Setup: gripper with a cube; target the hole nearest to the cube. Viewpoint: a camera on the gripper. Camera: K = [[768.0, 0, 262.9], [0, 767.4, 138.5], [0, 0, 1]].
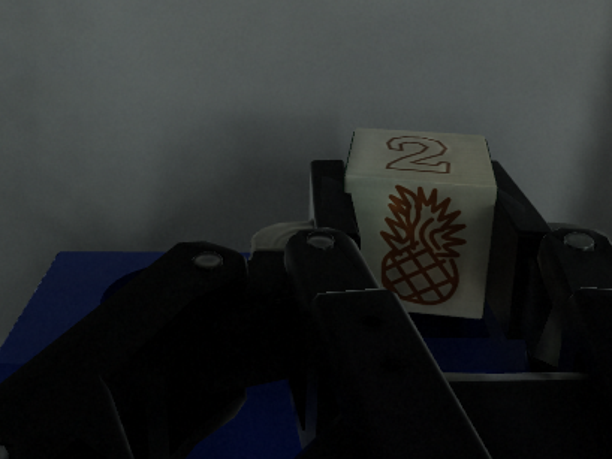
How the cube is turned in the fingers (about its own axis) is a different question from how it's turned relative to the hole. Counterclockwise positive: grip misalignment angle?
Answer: -10°
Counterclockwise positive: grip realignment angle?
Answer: +10°
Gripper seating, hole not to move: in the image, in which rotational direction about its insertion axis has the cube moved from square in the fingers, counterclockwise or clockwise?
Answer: Clockwise
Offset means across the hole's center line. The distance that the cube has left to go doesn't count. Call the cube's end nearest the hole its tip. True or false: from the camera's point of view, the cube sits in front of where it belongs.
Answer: True
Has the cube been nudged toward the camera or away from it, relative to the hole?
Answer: Toward it
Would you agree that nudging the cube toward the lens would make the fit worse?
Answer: Yes
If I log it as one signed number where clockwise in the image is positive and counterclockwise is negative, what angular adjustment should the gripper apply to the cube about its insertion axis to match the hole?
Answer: -8°
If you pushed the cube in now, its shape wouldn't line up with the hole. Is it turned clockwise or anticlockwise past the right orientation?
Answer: It's turned clockwise past it.
